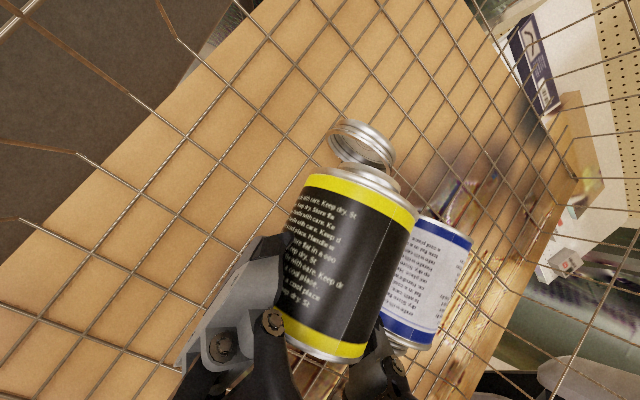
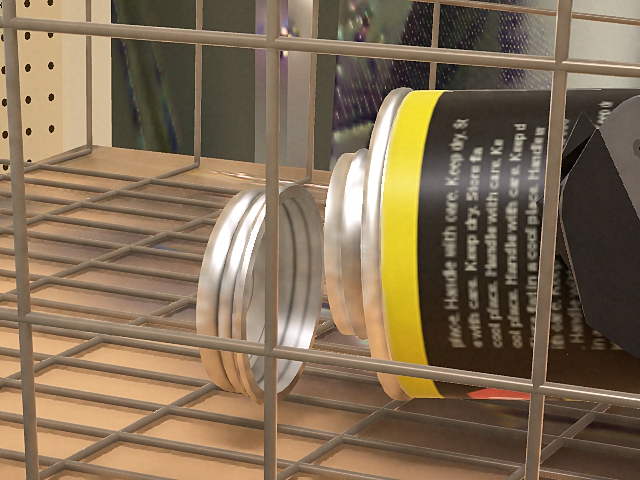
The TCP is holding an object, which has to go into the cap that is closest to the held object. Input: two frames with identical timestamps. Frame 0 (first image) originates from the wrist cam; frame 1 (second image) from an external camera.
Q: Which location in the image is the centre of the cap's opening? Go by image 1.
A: x=356, y=156

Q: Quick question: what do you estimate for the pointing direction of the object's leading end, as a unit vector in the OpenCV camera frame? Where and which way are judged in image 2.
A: [-0.97, 0.00, 0.26]

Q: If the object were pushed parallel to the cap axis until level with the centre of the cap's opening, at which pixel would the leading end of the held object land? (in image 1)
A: x=376, y=166

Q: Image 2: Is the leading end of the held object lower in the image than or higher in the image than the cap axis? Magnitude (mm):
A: higher, 12.9 mm

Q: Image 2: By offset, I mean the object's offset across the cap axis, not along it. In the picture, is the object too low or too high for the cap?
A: It's too high in the picture.

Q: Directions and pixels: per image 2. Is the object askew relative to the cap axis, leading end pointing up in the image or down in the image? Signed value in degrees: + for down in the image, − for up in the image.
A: 7

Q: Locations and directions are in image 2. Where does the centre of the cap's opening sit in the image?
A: x=285, y=295

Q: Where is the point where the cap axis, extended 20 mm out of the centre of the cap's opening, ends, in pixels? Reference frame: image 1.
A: x=339, y=182

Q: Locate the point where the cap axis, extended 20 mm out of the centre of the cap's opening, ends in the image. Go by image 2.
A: x=371, y=307

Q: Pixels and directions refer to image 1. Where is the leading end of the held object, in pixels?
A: x=368, y=179

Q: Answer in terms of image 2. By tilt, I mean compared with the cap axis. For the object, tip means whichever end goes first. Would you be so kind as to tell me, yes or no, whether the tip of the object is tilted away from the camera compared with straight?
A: No

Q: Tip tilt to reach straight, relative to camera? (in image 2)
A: 5° away from the camera.

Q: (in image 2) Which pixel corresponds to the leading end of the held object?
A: x=346, y=243

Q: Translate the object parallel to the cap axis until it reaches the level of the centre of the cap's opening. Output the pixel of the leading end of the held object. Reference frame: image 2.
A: x=305, y=238

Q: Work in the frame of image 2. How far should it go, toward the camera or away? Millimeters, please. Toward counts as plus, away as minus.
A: +7.9 mm

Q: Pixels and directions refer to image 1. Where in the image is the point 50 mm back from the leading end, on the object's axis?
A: x=334, y=255

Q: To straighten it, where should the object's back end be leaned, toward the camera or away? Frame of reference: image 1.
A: It should be leaned away from the camera.
